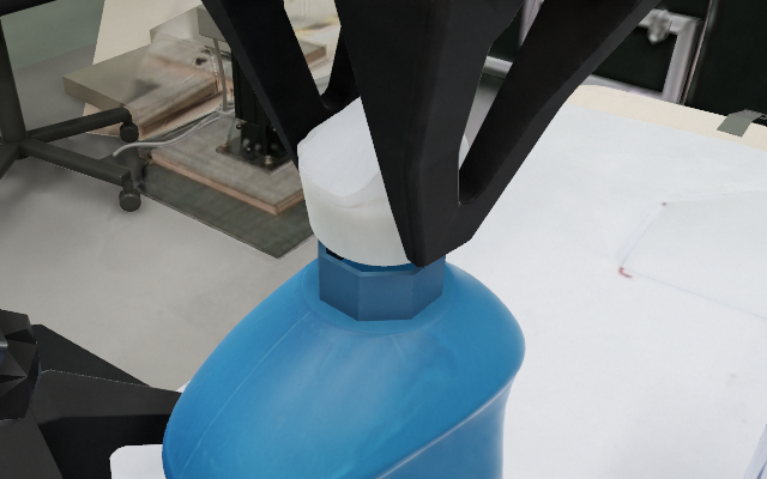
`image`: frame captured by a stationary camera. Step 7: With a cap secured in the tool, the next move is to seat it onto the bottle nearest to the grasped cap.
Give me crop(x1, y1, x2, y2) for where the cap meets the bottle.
crop(210, 120, 470, 380)
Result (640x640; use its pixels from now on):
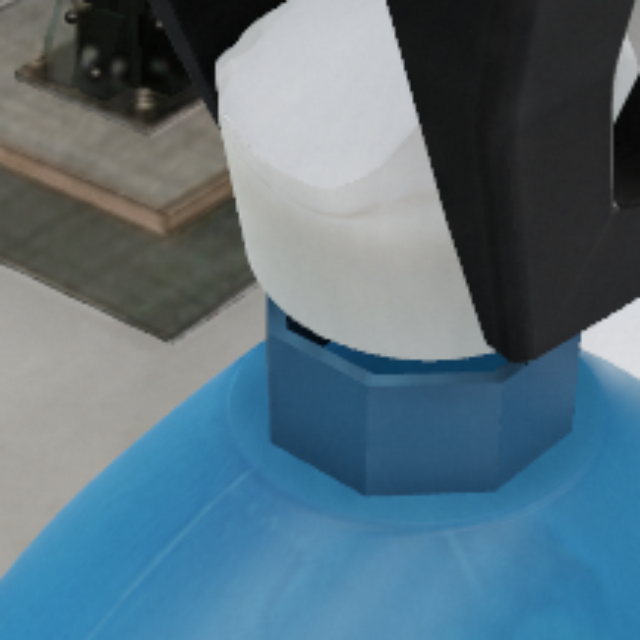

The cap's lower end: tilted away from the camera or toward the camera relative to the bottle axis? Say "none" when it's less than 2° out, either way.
away

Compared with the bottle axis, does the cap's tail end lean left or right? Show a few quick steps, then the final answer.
Lower end at (437, 211)
10 mm back along its center line: (430, 122)
If it were straight, that would be at (442, 103)
The difference has a component of 11.1 px left
At about 12.8 px/mm, that's 11.1 / 12.8 = 0.9 mm
Its tail end leans asin(0.9 / 10) = 5° that way, so its lower end points right
So: left

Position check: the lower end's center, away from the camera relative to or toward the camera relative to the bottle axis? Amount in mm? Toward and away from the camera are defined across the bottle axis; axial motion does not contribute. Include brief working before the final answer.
Lower end at (437, 211), bottle at (420, 293)
Gap along the axis ≈ 4.9 mm
Pushed straight on, it lands at (435, 263)
Its miss has a component of 30.8 px away from the camera
Scale that way ≈ 6.68 px/mm
Offset = 30.8 / 6.68 = 4.6 mm
So: 4.6 mm away

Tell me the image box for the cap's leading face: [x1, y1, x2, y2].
[243, 80, 631, 360]

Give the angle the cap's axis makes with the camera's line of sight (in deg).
44

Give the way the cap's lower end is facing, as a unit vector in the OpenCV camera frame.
[0.06, 0.66, 0.75]

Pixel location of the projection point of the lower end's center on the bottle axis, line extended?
(422, 241)
